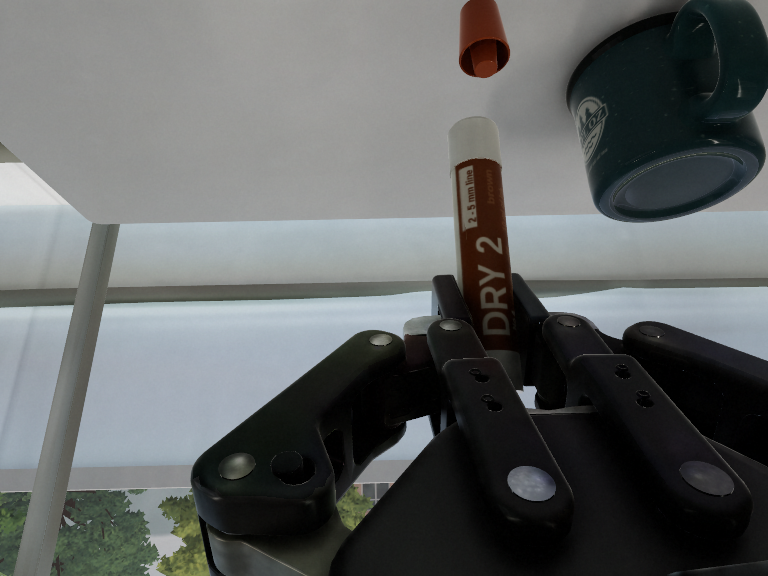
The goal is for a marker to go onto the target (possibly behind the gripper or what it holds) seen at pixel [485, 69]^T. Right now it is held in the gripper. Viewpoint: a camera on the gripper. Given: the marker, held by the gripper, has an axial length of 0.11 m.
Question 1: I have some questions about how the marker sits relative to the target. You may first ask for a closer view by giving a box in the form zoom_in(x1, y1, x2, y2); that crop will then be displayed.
zoom_in(380, 20, 580, 220)
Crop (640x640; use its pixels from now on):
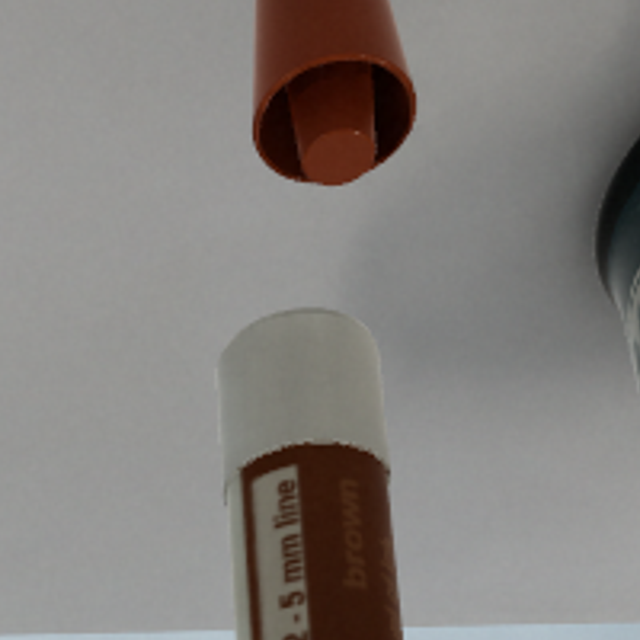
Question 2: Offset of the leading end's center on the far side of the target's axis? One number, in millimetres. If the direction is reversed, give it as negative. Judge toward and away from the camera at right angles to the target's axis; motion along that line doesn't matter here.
0.2
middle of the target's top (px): (338,159)
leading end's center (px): (295,357)
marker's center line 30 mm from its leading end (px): (316,599)
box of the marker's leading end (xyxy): [214, 304, 377, 405]
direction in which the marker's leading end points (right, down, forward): [-0.01, -0.94, 0.34]
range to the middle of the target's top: 20.3 cm
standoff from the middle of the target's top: 25.9 mm
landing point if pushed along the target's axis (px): (275,174)
